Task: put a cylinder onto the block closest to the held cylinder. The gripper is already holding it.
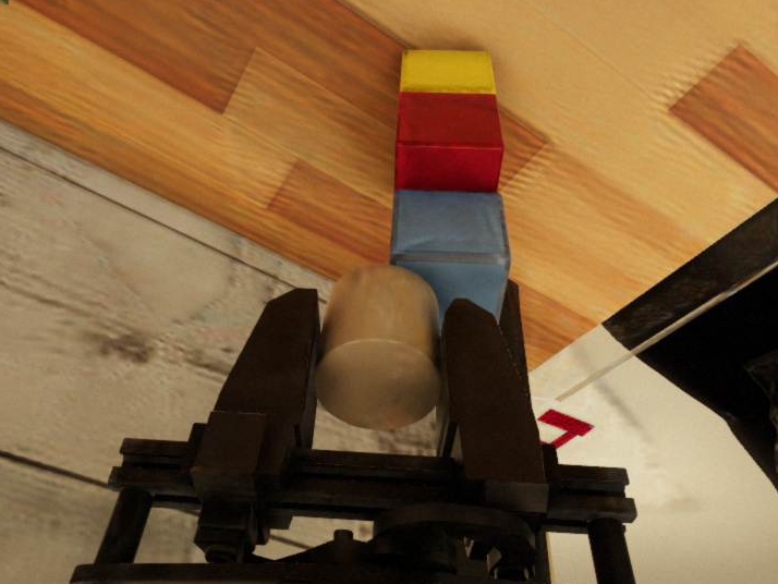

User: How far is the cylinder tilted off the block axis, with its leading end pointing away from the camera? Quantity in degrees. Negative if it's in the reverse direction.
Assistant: 8

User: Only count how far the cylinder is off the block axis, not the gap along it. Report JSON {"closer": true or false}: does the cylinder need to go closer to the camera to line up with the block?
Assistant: {"closer": true}

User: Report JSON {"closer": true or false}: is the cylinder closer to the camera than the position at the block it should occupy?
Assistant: {"closer": false}
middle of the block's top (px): (446, 299)
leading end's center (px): (382, 309)
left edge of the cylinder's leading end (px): (327, 308)
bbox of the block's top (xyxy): [388, 254, 512, 338]
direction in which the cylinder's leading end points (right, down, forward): [0.05, -0.60, 0.80]
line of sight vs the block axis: 45°
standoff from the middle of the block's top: 2.4 mm
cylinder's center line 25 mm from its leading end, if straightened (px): (377, 386)
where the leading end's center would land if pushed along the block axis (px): (383, 302)
